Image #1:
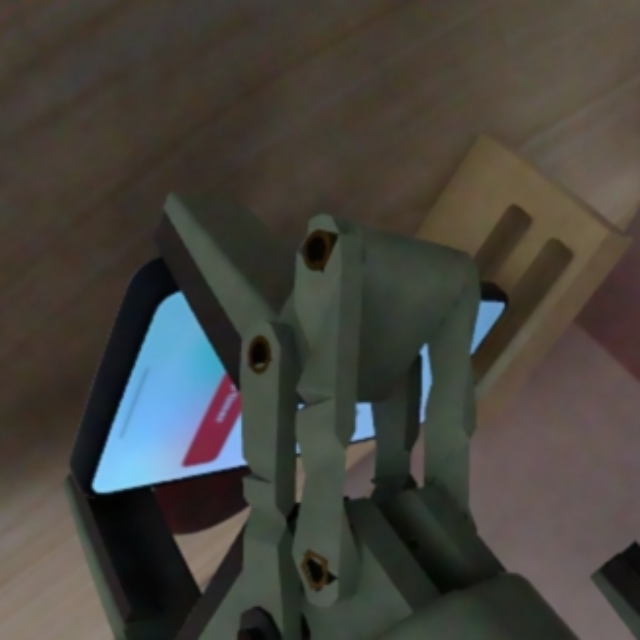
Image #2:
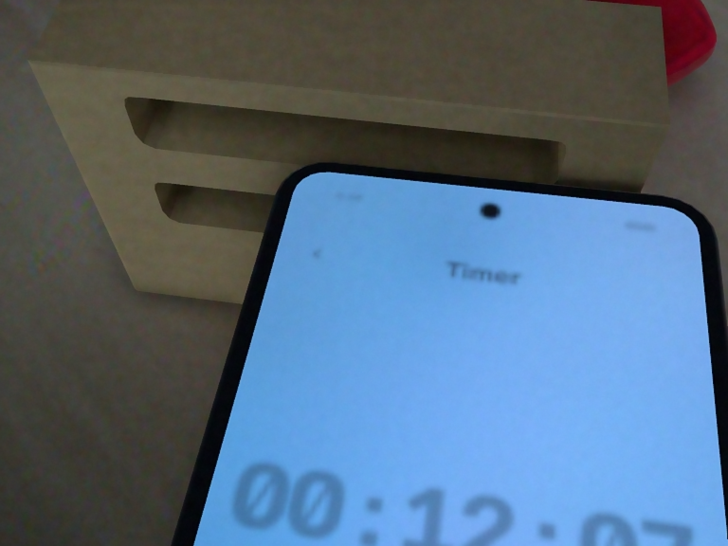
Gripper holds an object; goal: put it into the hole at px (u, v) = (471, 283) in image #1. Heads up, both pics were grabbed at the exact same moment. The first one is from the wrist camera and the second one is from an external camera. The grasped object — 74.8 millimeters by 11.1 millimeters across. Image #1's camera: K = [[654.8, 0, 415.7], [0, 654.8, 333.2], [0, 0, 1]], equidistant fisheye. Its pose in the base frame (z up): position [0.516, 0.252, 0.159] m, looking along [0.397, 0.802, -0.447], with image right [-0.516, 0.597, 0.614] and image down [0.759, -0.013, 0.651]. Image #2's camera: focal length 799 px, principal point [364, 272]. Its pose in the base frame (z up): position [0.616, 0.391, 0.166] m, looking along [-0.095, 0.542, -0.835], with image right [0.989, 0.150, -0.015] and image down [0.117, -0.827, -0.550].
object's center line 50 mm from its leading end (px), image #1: [386, 365]
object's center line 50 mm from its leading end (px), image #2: [465, 455]
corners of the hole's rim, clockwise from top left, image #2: [151, 181], [544, 225], [532, 264], [166, 221]

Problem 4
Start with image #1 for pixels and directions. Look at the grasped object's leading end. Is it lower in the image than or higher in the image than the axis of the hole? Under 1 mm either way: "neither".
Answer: lower

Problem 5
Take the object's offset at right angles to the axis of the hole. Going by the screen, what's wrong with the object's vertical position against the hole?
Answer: It's low
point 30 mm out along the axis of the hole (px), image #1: [430, 280]
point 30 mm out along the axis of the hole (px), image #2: [317, 355]
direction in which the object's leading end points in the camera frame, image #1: [0.57, -0.02, 0.82]

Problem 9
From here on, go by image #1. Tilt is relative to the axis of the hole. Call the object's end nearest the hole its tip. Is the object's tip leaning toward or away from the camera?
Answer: It's leaning away from the camera.

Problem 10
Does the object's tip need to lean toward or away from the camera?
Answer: It needs to lean toward the camera.
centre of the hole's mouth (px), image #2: [344, 223]
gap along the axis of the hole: 1.4 mm
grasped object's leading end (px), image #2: [490, 193]
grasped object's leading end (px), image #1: [459, 358]

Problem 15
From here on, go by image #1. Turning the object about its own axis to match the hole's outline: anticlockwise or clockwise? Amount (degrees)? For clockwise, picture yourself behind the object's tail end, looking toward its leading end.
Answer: clockwise, 1 deg

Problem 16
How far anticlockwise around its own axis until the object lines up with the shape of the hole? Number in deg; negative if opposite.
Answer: -1

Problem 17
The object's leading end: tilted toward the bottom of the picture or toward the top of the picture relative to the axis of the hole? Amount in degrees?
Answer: 0 deg

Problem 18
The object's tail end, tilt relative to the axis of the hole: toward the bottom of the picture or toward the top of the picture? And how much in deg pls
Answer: 0 deg
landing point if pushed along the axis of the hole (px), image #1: [460, 358]

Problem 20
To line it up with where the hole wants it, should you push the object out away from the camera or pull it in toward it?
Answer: Pull in
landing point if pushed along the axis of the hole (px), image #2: [491, 187]
